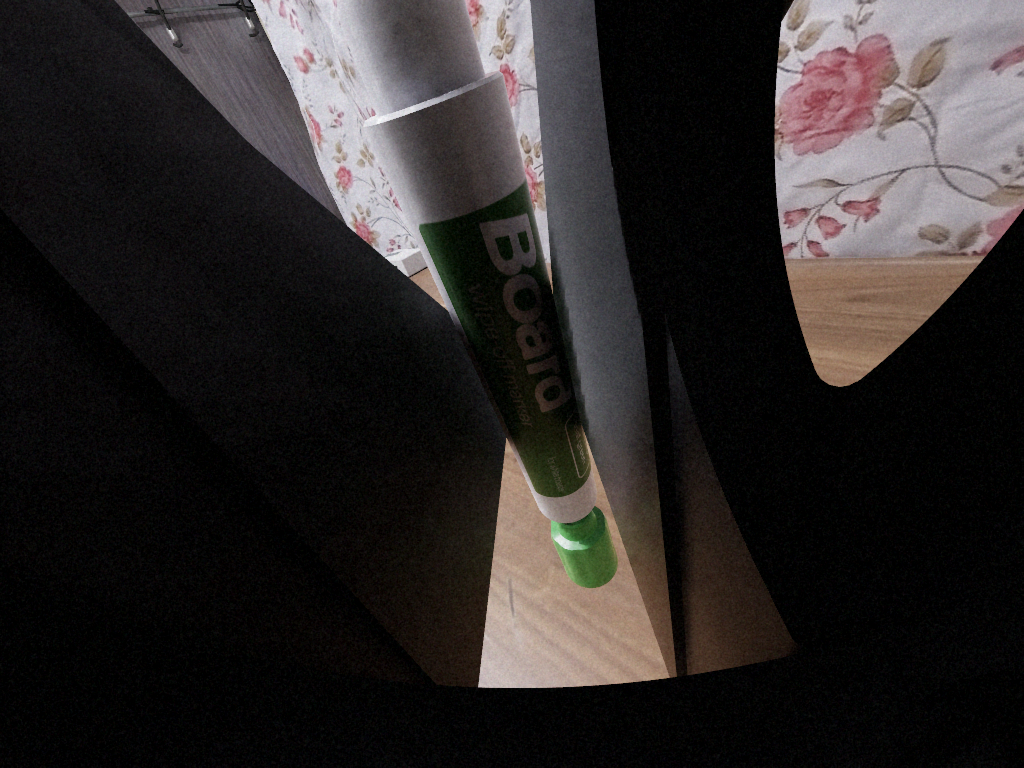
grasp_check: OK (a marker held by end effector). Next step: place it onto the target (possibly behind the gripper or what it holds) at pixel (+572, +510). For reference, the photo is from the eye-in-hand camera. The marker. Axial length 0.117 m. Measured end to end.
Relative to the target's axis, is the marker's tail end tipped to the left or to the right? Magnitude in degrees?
Right, 1 deg

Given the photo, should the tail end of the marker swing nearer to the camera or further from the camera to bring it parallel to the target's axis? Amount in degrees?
Further, 8 deg

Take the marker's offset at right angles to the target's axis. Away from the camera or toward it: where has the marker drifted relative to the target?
Away from it
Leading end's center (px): (566, 494)
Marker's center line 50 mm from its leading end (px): (521, 362)
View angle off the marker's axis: 31 deg
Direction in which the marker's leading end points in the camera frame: [0.27, 0.71, 0.65]
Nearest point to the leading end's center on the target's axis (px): (569, 500)
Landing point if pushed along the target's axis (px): (570, 504)
